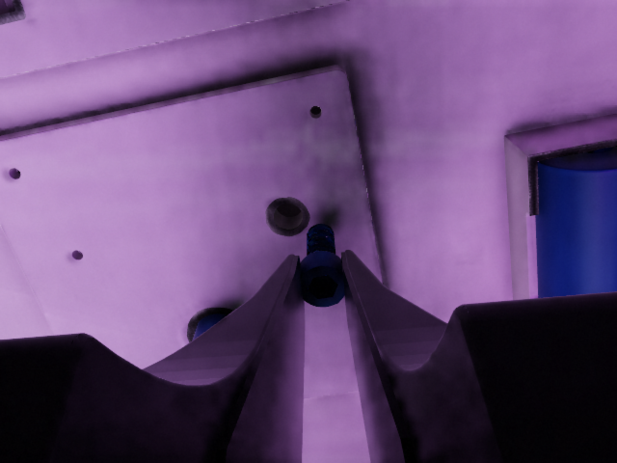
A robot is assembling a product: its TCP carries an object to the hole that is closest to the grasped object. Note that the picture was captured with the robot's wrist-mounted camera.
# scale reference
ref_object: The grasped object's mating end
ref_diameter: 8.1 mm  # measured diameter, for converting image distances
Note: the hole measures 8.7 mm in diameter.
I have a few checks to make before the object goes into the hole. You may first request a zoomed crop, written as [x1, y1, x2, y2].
[270, 170, 400, 300]
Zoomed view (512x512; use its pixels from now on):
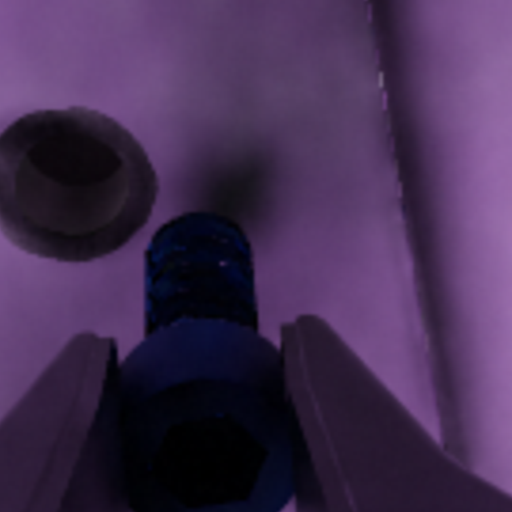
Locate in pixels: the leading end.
(198, 256)
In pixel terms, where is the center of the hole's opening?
(71, 186)
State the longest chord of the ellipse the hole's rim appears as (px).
115 px
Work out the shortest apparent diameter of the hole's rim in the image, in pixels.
103 px
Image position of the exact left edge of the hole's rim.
(14, 183)
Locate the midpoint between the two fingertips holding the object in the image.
(192, 369)
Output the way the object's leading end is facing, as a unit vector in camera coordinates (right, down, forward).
[0.00, -0.46, 0.89]
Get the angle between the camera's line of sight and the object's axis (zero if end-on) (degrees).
28.0°
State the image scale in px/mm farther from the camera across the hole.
11.9
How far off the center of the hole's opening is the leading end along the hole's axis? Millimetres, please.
3.8 mm
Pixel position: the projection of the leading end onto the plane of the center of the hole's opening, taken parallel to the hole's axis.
(197, 235)
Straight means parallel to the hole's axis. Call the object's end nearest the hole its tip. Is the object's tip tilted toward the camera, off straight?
Yes.
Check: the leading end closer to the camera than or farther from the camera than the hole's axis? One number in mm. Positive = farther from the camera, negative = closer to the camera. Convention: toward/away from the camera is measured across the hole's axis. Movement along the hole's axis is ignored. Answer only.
3.8
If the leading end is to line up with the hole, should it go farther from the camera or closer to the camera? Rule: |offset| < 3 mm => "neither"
closer
